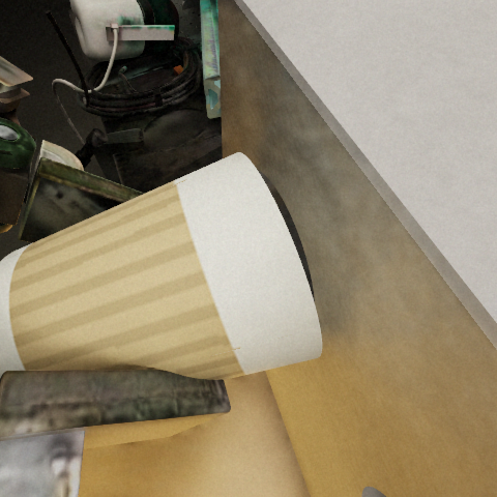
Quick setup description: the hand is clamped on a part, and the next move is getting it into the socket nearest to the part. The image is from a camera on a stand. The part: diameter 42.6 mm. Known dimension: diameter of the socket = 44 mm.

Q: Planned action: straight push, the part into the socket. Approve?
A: Not yet. Tilt the part's back end 3.1° up in the image and 6.2° toward the camera, pivoting on its leading end. Move the part 15.9 mm away from the camera. Then guide it straight in.

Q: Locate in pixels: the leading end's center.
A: (270, 251)

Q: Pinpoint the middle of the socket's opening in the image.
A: (270, 251)

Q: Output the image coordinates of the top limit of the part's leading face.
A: (234, 159)

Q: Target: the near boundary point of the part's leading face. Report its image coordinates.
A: (295, 245)

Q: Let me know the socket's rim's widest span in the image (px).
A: 176 px

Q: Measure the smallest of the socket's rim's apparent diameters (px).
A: 50 px

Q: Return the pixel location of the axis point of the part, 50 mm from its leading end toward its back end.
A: (63, 322)

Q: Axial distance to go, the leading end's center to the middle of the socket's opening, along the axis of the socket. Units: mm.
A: 4.3 mm

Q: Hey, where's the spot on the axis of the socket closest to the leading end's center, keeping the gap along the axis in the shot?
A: (254, 256)

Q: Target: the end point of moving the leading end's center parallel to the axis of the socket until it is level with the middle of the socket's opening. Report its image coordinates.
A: (290, 246)
